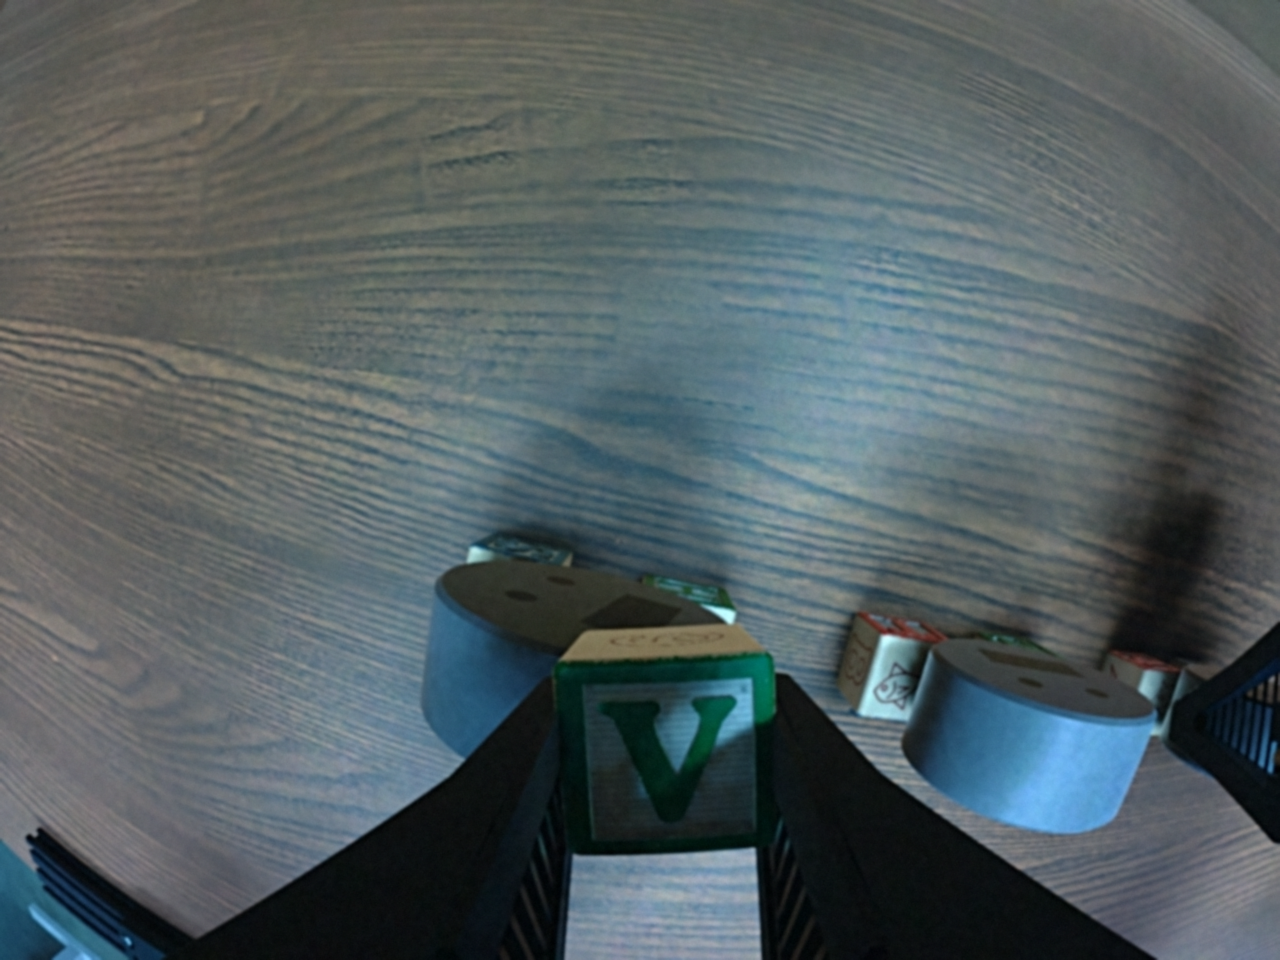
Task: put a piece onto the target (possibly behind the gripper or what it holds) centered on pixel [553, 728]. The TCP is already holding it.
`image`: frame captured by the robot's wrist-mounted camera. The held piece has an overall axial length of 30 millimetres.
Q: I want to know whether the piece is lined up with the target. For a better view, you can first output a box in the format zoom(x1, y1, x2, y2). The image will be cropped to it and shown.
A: zoom(340, 330, 950, 940)
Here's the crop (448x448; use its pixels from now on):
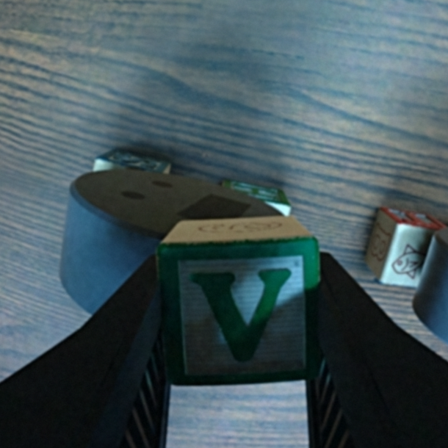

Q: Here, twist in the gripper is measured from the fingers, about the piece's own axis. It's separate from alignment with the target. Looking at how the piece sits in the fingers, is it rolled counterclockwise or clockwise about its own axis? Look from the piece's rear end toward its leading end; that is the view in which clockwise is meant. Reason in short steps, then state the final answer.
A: Across its leading end, its midline runs from [179, 278] to [298, 272]
Square in the fingers, that would run from [179, 276] to [298, 274]
So it's rolled about 2° counterclockwise
Answer: Counterclockwise

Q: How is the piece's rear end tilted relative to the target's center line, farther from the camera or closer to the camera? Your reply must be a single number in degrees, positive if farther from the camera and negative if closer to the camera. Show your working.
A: If it were straight, the piece would be seen about 24° from end-on
It's seen about 15° from end-on
Its rear end leans 24 - 15 = 9° closer to the camera, so its leading end points farther from the camera
Answer: -9

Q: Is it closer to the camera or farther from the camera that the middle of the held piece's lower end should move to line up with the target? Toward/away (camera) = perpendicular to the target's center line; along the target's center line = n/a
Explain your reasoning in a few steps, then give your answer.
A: Leading end at [238, 276], target at [156, 292]
Gap along the axis ≈ 4.1 mm
Pushed straight on, it lands at [238, 269]
Its miss has a component of 37.3 px closer to the camera
Scale that way ≈ 3.43 px/mm
Offset = 37.3 / 3.43 = 10.9 mm
Answer: Farther

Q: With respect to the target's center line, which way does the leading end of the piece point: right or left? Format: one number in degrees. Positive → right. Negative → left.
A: 2

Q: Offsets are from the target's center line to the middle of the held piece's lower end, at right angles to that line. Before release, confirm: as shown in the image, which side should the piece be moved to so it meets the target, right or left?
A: Left

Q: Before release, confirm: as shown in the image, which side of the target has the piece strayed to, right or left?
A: Right

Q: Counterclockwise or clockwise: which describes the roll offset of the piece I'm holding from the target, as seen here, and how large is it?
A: Counterclockwise, 15°.

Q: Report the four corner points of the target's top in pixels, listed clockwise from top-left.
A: [133, 229], [200, 245], [178, 348], [117, 333]

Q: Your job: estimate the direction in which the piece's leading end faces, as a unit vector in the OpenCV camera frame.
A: [0.03, 0.11, 0.99]

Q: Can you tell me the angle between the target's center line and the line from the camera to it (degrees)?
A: 28°

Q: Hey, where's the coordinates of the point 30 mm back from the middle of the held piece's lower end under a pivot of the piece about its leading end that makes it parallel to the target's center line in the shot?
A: [240, 340]
